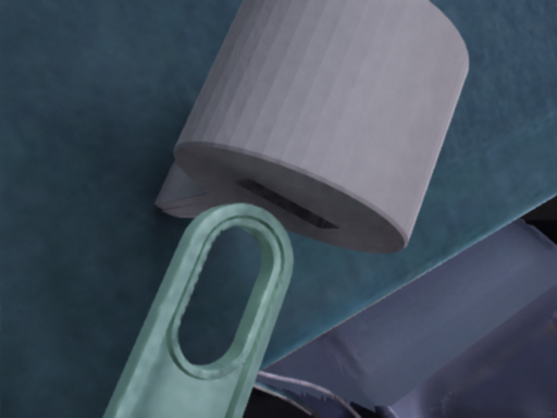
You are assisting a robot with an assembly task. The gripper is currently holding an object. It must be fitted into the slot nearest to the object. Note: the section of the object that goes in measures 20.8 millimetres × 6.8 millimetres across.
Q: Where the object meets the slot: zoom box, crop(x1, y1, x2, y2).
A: crop(80, 40, 420, 380)
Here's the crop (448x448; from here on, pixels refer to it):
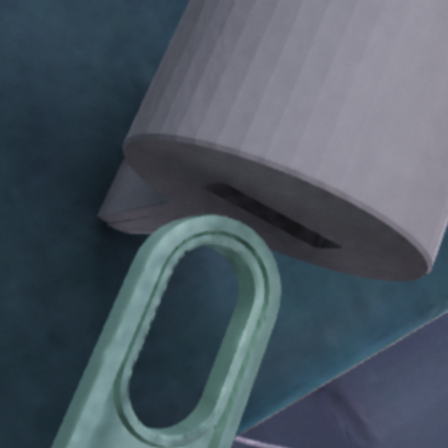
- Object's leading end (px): (232, 222)
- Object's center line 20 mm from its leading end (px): (177, 360)
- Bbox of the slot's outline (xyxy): [199, 181, 344, 248]
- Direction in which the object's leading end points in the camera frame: [0.35, -0.90, 0.25]
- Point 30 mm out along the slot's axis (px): (194, 410)
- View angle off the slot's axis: 77°
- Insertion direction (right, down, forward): [0.37, -0.90, 0.22]
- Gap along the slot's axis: 5 mm
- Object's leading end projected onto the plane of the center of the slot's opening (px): (245, 191)
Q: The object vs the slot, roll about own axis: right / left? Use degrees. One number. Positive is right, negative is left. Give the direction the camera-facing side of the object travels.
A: -1
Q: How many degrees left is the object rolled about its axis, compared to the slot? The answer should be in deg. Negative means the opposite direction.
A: 1
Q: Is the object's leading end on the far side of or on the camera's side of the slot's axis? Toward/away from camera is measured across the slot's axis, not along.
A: Camera's side
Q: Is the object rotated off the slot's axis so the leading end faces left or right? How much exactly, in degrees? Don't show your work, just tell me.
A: Left, 1°
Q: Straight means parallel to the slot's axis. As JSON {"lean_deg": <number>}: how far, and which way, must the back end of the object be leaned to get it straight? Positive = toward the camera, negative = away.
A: {"lean_deg": -2}
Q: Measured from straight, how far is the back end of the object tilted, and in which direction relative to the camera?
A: 2°, toward the camera
